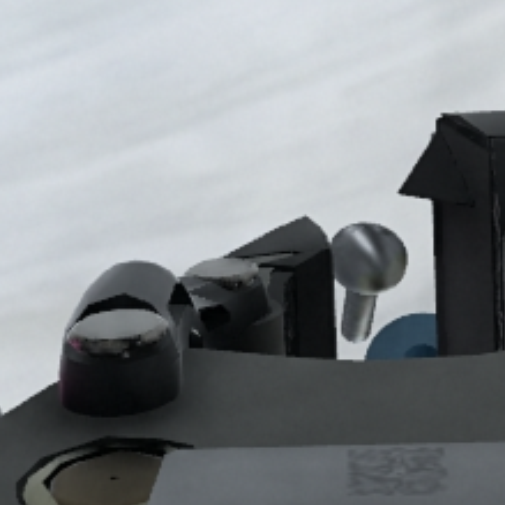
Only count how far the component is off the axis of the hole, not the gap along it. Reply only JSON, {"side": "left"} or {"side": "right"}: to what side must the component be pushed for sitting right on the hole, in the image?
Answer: {"side": "right"}

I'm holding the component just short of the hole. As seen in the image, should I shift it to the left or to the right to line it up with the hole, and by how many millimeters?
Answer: To the right, 9.5 mm

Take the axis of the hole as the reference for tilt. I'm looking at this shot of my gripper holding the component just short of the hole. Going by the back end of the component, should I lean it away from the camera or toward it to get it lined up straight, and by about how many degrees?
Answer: Away from the camera, 4.4°

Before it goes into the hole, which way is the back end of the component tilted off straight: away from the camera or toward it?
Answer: The back end is tilted 4.4° toward the camera.

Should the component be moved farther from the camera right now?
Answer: Yes

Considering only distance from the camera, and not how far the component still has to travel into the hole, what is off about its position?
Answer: It is too close to the camera

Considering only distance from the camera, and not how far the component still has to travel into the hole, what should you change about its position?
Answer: Move it farther from the camera

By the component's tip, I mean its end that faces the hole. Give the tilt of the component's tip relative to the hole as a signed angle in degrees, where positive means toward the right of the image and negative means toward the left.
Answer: -12.1°

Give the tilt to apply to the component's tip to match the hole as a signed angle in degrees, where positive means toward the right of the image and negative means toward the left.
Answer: +12.1°
